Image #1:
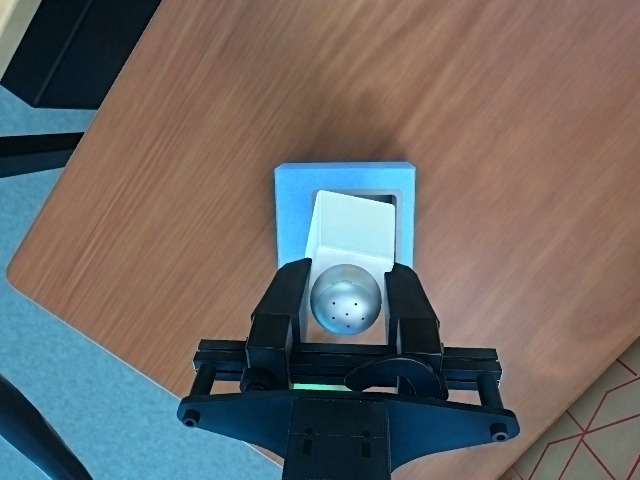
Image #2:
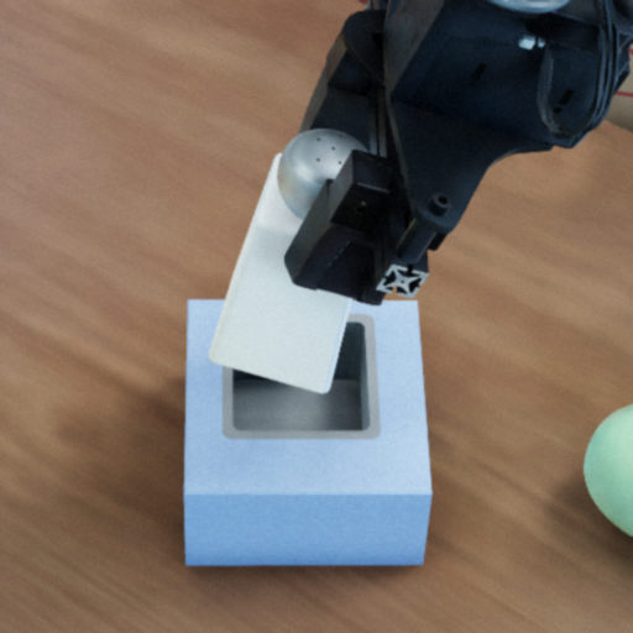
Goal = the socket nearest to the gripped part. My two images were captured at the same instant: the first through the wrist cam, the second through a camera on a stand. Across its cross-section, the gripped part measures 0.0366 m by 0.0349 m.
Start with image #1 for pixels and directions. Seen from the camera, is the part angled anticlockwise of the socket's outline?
No
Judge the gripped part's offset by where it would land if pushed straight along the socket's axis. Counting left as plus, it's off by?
4.2 mm
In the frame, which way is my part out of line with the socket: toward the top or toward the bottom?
top
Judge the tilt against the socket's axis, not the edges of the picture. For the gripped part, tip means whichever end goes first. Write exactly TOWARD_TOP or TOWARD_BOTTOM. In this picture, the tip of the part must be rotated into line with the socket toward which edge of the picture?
TOWARD_BOTTOM
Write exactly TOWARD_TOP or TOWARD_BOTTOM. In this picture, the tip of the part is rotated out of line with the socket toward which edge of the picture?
TOWARD_TOP
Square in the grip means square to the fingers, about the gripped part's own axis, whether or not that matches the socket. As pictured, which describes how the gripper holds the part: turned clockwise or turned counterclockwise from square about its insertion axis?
It's held turned clockwise from square.
